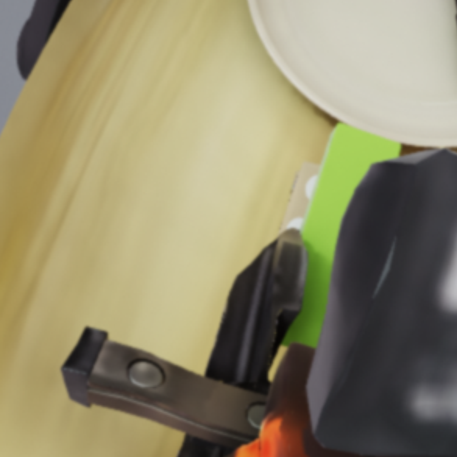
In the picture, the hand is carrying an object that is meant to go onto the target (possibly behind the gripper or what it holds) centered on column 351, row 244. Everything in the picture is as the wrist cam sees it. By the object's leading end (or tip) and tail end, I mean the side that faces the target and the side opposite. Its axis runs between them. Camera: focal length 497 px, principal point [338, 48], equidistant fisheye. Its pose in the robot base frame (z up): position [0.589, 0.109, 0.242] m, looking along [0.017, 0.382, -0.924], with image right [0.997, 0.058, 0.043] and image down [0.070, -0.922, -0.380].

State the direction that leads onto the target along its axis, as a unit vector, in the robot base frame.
[0.00, 0.00, -1.00]
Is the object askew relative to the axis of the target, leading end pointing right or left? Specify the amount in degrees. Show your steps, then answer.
Leading end at [331, 242]
10 mm back along its center line: [337, 239]
If it were straight, that would be at [332, 242]
The difference has a component of 5.2 px right
At about 3.26 px/mm, that's 5.2 / 3.26 = 1.6 mm
Its tail end leans asin(1.6 / 10) = 9° that way, so its leading end points left
So: left, 9 degrees
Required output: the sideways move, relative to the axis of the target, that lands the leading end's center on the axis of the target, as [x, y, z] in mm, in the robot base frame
[8.1, -0.4, 0.0]
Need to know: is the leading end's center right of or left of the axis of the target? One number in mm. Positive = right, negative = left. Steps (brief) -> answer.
Leading end at [331, 242], target at [351, 244]
Gap along the axis ≈ 20.2 mm
Pushed straight on, it lands at [329, 242]
Its miss has a component of 21.9 px left
Scale that way ≈ 2.73 px/mm
Offset = 21.9 / 2.73 = 8.0 mm
So: -8.0
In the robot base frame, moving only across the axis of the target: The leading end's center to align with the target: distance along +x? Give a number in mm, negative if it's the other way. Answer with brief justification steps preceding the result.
Move right ≈ 8.0 mm, along [1.00, 0.06, 0.00]
Move down in the image ≈ 0.9 mm, along [0.06, -1.00, 0.00]
x: 8.0 × 1.0 + 0.9 × 0.06 = 8.1 mm
So: +8.1
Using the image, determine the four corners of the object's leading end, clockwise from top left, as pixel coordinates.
[331, 132], [391, 152], [332, 355], [264, 336]
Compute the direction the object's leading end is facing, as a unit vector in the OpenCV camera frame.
[-0.20, 0.44, 0.88]
